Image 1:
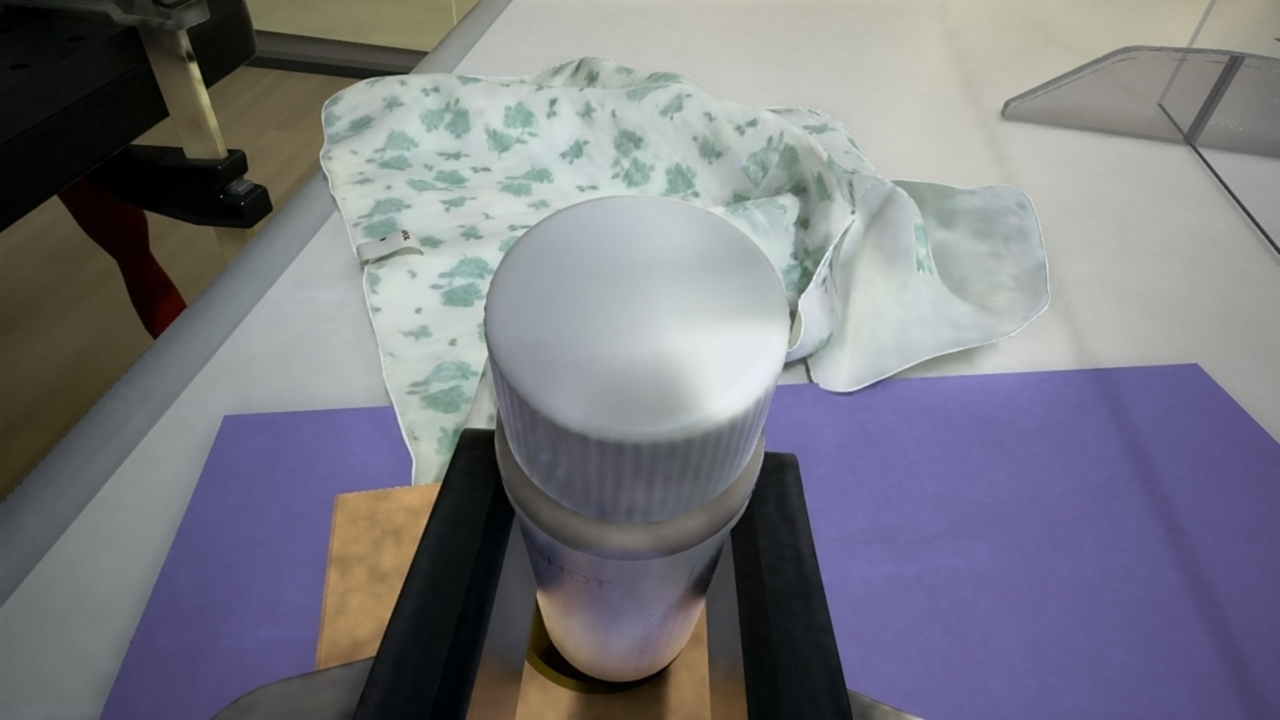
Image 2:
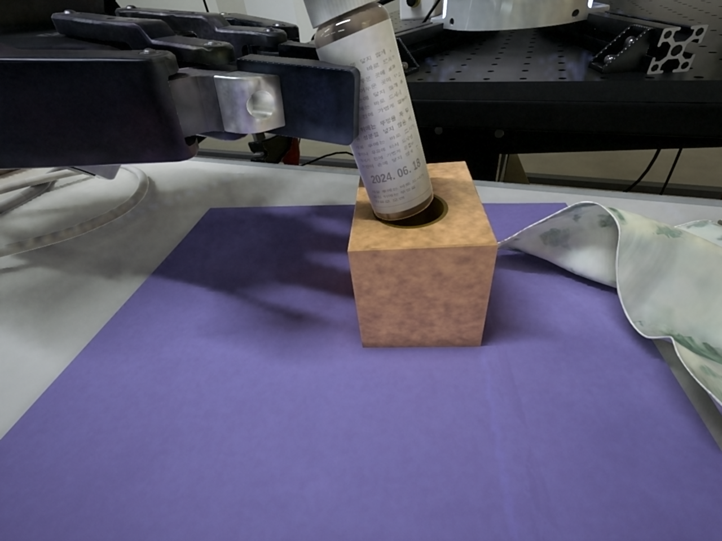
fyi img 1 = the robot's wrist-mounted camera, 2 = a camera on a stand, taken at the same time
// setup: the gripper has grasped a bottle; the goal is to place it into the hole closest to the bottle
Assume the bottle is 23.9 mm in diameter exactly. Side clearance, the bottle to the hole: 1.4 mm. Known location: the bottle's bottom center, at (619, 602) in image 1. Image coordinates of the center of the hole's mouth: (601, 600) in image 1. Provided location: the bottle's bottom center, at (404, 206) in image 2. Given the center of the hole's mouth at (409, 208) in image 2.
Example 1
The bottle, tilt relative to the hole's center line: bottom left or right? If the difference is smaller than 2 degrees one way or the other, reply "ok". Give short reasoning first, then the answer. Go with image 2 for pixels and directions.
Bottom at (404, 206)
50 mm back along its center line: (362, 67)
If it were straight, that would be at (400, 59)
The difference has a component of 38.9 px left
At about 3.25 px/mm, that's 38.9 / 3.25 = 12.0 mm
Its top leans asin(12.0 / 50) = 14° that way, so its bottom points right
Final answer: right
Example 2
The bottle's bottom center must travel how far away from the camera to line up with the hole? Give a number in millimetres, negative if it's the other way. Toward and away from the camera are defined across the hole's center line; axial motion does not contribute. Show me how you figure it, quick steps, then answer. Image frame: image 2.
Image 2: bottom at (404, 206), hole at (409, 208)
Image 1: bottom at (619, 602), hole at (601, 600)
Let g be the gap along the axis, d the offset away from image 2's camera, and s the offset to the right in image 2
s ≈ -2.2 mm
In image 2 it looks 0.9 mm out along the axis: 0.87 g + 0.5 d = 0.9
In image 1 it looks 2.9 mm across the axis (right is positive): -0.98 d - 0.19 s = 2.9
Solving: g = 2.5 mm, d = -2.5 mm
Final answer: 2.5
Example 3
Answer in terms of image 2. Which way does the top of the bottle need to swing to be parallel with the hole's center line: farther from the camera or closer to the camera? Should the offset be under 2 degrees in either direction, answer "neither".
closer
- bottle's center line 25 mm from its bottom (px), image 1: (623, 551)
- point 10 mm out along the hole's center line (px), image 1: (603, 566)
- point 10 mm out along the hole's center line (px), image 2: (409, 185)
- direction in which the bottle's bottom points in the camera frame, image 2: [0.33, 0.78, 0.53]
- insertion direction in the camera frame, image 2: [0.10, 0.77, 0.63]
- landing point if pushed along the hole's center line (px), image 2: (404, 211)
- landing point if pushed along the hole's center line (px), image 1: (619, 610)
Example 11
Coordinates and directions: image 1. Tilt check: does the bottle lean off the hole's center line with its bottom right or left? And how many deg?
1 degree right
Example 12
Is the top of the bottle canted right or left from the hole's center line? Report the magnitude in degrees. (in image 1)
1 degree left
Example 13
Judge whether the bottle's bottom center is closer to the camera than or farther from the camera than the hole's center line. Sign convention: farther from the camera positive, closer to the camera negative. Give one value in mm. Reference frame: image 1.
-1.6
